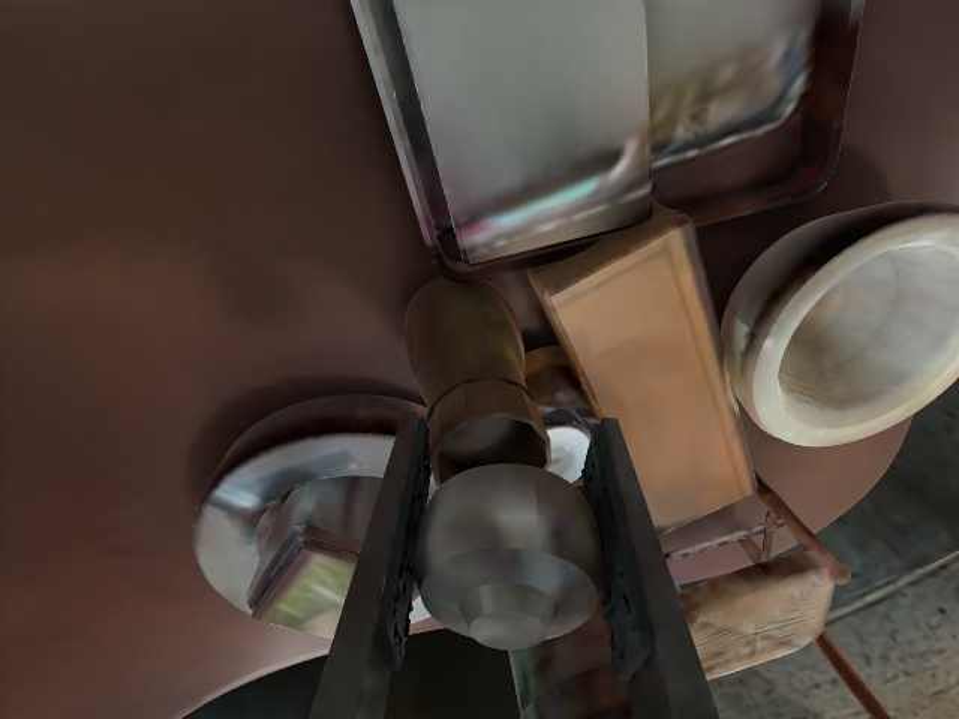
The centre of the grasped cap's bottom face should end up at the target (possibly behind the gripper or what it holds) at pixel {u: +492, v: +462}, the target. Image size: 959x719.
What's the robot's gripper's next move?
Tilt the grasped cap's rear end 11° right, pivoting on its leading end. Move the grasped cap 3 mm away from the camera. Then slide it straight on.
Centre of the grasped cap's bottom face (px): (507, 520)
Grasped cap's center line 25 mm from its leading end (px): (508, 625)
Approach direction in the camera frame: [-0.14, -0.50, 0.86]
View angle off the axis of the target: 44°
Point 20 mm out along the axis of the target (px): (505, 515)
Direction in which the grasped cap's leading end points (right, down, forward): [0.05, -0.55, 0.83]
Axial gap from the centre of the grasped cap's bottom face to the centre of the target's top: 24 mm
